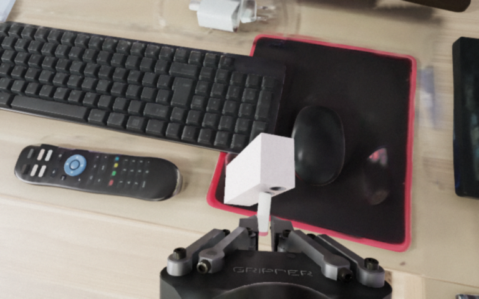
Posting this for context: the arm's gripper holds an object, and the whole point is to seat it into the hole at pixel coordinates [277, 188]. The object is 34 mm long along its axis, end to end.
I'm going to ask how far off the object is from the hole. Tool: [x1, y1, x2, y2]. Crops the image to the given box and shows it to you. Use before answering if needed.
[210, 150, 310, 250]
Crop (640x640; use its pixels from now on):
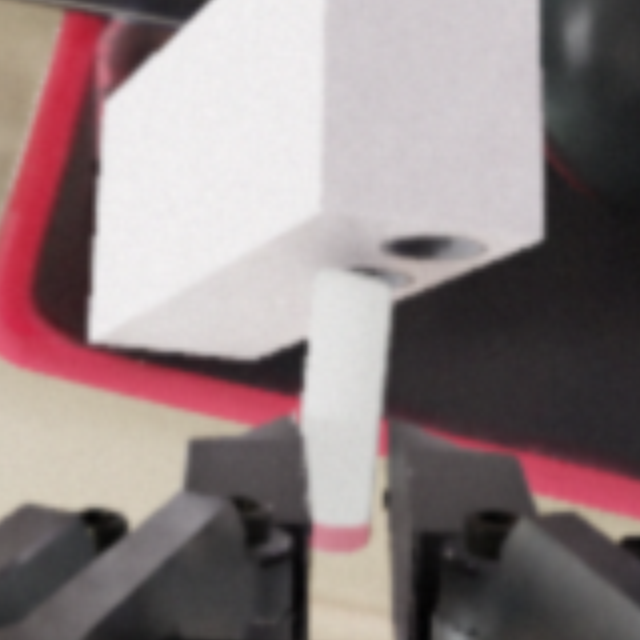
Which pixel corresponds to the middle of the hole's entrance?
(433, 248)
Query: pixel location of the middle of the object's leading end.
(355, 272)
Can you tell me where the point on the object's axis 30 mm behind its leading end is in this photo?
(330, 514)
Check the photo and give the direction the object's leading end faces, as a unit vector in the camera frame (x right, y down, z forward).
[0.11, -0.99, 0.10]
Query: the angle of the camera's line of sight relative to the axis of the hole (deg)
77°
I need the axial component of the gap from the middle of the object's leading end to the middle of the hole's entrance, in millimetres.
1.9 mm
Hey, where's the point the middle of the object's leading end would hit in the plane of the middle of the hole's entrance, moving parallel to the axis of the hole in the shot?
(355, 258)
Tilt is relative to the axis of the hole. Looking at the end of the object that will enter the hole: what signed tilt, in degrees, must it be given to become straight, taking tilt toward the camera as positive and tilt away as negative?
-15°
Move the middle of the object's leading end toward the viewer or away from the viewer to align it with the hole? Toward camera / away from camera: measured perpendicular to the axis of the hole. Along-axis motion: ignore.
toward
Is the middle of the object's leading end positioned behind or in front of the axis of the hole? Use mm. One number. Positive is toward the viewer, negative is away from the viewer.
-6.3
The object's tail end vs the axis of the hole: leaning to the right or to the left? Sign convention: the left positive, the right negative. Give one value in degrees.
5
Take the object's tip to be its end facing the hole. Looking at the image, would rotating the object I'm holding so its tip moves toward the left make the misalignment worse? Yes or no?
No
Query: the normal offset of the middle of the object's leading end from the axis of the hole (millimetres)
11.5 mm
